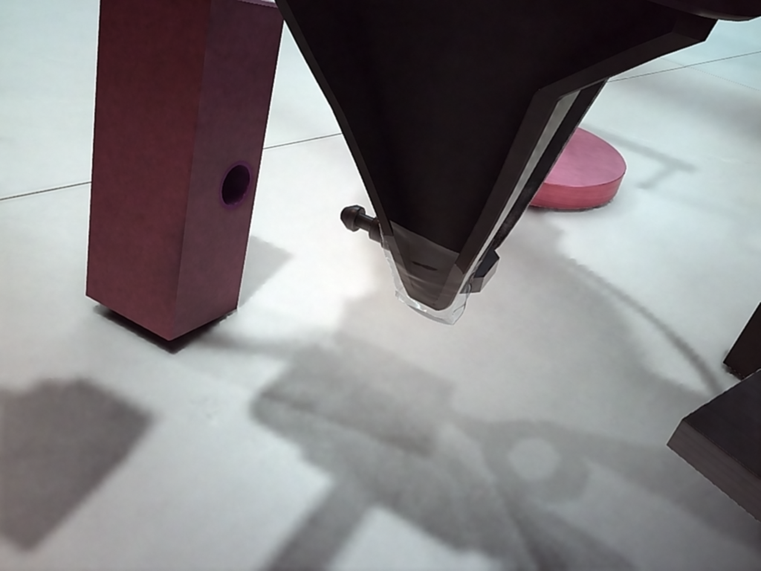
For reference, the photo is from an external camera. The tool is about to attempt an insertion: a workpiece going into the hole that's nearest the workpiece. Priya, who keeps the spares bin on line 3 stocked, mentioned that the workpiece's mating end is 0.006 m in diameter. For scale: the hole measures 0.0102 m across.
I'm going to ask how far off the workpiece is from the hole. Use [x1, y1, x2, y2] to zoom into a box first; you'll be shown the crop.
[180, 60, 460, 340]
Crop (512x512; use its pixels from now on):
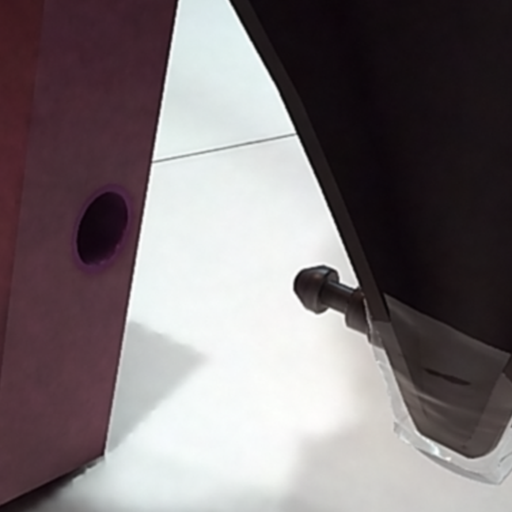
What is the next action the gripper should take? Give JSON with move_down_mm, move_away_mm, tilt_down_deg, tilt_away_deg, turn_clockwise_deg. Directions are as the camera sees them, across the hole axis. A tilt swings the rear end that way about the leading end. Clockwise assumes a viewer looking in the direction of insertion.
{"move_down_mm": 3.5, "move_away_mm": -2.5, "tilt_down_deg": -1, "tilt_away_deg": 1, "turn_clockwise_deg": 0}
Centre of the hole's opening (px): (102, 229)
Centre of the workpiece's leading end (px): (298, 280)
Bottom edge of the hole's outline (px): (88, 265)
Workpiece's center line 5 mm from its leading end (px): (332, 294)
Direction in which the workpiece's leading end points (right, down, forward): [-0.86, -0.39, 0.33]
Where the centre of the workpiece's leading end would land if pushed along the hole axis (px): (122, 208)
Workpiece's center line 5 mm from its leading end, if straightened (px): (332, 294)
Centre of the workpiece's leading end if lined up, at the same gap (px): (279, 303)
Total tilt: 1°
